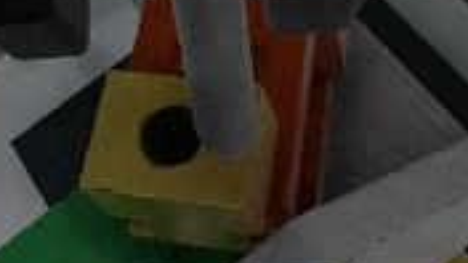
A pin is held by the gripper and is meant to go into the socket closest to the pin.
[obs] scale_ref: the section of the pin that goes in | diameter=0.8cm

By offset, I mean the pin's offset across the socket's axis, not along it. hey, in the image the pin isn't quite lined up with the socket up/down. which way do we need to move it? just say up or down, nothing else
up
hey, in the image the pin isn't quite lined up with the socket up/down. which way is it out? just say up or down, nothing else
down
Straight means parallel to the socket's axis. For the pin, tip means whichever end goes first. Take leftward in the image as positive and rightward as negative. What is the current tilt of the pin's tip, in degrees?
7°
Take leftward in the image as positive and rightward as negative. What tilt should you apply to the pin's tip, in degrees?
-7°
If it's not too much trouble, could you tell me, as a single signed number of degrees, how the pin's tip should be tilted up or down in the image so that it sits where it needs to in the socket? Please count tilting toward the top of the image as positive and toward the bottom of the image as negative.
+11°
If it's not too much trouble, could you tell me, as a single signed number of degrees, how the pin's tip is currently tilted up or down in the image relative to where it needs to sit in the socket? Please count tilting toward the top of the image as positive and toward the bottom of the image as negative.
-11°
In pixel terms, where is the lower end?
[229, 143]
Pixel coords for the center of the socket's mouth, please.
[170, 135]
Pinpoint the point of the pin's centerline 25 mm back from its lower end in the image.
[212, 27]
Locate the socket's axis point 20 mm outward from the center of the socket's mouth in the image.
[131, 78]
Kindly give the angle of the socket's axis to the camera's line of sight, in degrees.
25°
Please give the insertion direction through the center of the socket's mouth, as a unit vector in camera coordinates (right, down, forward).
[0.21, 0.57, 0.79]
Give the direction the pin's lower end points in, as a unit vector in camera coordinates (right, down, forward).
[0.09, 0.72, 0.68]
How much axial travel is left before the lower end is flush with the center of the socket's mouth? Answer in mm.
6.6 mm
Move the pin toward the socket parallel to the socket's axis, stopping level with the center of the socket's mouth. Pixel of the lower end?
[239, 160]
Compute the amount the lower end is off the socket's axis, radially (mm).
10.8 mm
